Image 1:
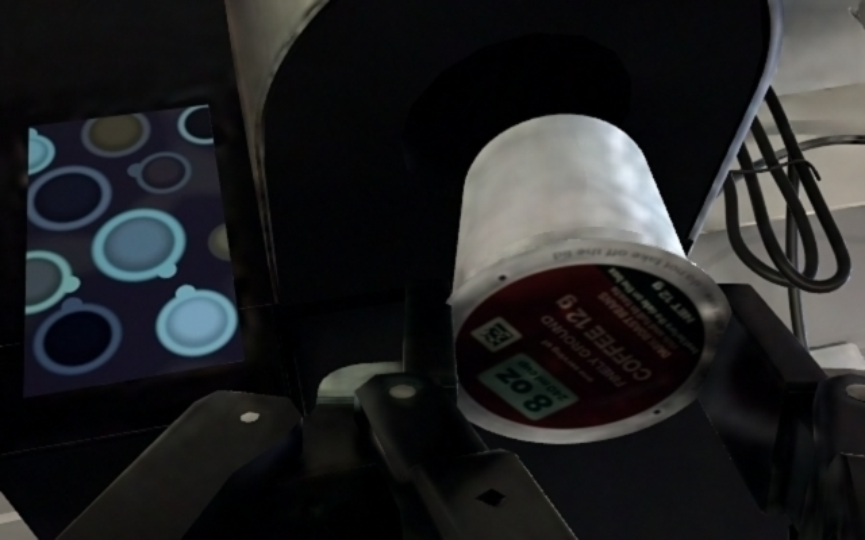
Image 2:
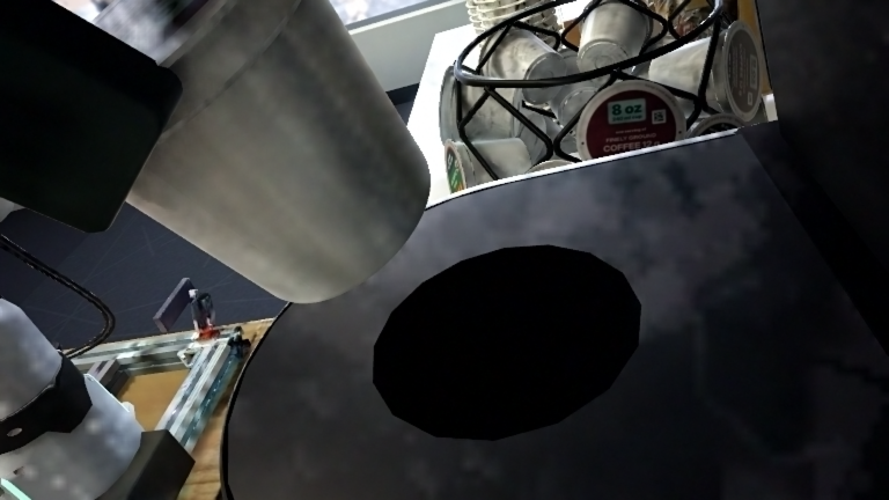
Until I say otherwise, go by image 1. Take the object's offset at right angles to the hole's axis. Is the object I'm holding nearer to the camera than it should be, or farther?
It's nearer than it should be.

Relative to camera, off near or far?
Near

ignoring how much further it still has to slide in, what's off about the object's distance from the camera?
it's too close

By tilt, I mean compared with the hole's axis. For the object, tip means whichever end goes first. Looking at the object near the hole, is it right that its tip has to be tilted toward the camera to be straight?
Yes

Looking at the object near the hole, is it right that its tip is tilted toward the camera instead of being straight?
No

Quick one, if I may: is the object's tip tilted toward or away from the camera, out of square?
Away

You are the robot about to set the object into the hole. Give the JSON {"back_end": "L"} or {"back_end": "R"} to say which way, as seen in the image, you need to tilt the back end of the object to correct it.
{"back_end": "R"}

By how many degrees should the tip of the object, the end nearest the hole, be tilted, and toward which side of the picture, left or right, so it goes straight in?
8° to the left
